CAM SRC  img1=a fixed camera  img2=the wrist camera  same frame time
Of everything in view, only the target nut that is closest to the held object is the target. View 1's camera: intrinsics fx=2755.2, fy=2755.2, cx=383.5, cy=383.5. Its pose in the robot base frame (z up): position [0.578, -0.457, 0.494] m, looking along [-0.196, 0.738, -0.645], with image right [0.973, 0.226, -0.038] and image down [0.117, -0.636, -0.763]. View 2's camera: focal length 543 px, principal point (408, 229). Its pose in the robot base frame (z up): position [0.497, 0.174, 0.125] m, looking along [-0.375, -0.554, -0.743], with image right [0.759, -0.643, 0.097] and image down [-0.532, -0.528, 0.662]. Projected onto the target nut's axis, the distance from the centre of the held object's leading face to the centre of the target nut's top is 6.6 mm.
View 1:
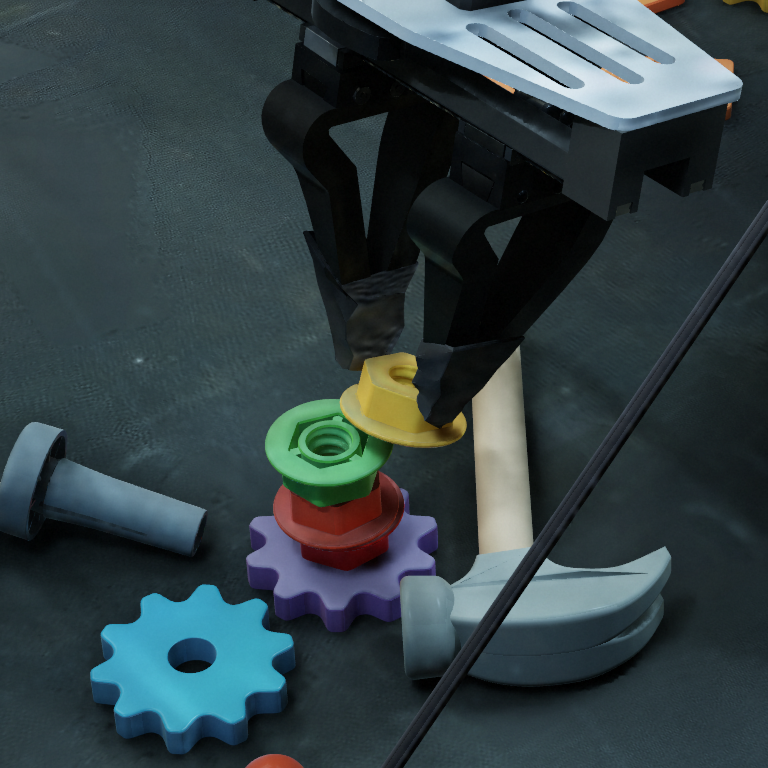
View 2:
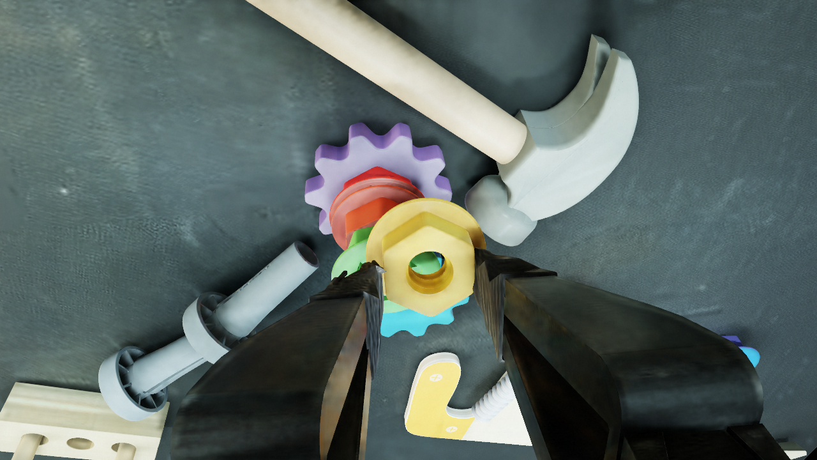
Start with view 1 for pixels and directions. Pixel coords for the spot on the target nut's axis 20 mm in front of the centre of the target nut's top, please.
(325, 382)
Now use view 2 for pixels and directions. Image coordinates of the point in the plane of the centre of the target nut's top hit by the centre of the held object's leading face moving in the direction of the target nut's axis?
(423, 238)
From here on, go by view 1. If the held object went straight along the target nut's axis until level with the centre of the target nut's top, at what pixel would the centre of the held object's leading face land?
(403, 435)
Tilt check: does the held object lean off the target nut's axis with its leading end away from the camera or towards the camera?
towards
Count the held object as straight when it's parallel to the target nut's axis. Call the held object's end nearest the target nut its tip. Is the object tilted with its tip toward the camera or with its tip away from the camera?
It's tilted 13° with its tip toward the camera.
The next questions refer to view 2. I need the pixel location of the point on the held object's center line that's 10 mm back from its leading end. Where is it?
(428, 269)
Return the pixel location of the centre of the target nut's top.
(386, 279)
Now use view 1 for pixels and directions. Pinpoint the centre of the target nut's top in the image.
(329, 439)
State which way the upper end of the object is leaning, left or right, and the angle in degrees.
Right, 14 degrees
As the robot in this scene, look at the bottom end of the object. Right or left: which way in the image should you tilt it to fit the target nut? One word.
right
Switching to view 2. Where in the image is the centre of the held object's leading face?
(425, 253)
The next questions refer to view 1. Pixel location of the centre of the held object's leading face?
(402, 416)
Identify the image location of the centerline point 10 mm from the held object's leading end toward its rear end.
(410, 384)
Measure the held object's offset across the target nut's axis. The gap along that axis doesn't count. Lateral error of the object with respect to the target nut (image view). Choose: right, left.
Right
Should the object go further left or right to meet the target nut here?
left
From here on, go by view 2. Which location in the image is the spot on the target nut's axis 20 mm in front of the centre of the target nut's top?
(391, 329)
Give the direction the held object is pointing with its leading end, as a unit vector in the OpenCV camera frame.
[-0.05, -0.38, 0.92]
